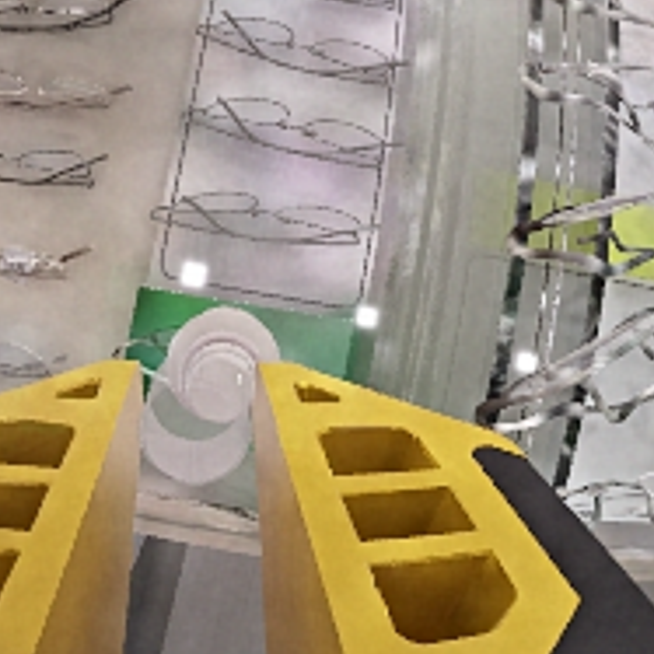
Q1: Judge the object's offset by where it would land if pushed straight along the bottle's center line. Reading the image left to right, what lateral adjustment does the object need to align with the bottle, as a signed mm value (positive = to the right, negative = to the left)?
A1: +4.0 mm

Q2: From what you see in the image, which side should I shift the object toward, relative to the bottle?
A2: The right

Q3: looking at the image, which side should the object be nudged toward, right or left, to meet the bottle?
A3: right

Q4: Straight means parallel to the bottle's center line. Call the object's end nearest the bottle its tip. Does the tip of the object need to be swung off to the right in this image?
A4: Yes.

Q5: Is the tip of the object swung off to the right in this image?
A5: No.

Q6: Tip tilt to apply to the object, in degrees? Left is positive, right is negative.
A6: -3°

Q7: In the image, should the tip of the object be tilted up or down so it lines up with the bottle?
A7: down

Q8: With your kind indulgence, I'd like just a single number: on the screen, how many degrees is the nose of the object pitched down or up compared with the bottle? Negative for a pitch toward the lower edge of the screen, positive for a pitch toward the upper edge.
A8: +5°
